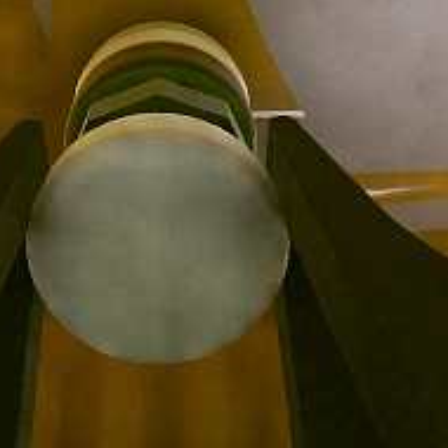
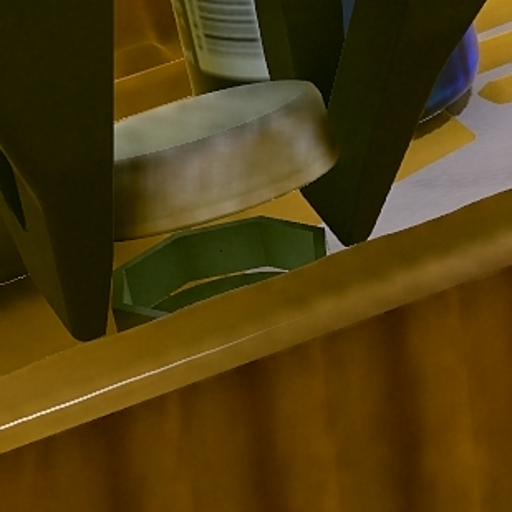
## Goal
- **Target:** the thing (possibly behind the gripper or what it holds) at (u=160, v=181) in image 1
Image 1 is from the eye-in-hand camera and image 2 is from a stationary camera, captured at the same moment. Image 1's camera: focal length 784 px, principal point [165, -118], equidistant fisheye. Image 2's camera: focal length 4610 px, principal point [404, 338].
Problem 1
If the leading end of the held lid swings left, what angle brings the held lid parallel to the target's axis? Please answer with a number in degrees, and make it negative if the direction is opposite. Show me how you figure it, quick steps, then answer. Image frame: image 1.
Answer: Leading end at [158, 230]
10 mm back along its center line: [157, 259]
If it were straight, that would be at [157, 273]
The difference has a component of 0.3 px left
At about 8.37 px/mm, that's 0.3 / 8.37 = 0.0 mm
Its back end leans asin(0.0 / 10) = 0° that way
=> 0
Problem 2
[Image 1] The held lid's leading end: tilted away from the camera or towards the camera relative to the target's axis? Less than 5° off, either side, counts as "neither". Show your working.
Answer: Leading end at [158, 230]
10 mm back along its center line: [157, 259]
If it were straight, that would be at [157, 273]
The difference has a component of 13.3 px towards the camera
At about 6.57 px/mm, that's 13.3 / 6.57 = 2.0 mm
Its back end leans asin(2.0 / 10) = 12° that way, so its leading end points away from the camera
=> Away
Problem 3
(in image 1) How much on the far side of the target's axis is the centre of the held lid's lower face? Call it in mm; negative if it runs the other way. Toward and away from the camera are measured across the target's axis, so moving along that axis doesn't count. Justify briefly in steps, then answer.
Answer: Image 1: leading end at [158, 230], target at [160, 181]
Image 2: leading end at [205, 196], target at [218, 265]
Let g be the gap along the axis, d the offset away from image 1's camera, and s the offset to the right in image 1
s ≈ -0.2 mm
In image 1 it looks 6.7 mm out along the axis: 0.48 g + 0.87 d = 6.7
In image 2 it looks 8.1 mm out along the axis: 0.92 g - 0.37 d + 0.1 s = 8.1
Solving: g = 9.8 mm, d = 2.3 mm
=> 2.3
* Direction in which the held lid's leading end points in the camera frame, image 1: [0.00, 0.08, 1.00]
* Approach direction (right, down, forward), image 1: [0.00, -0.12, 0.99]
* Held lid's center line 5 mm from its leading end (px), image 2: [193, 155]
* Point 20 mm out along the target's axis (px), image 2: [181, 109]
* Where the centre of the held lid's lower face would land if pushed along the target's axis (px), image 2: [223, 272]
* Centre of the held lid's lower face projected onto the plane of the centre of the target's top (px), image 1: [158, 195]
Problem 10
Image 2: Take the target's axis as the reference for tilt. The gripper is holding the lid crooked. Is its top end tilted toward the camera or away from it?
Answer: away
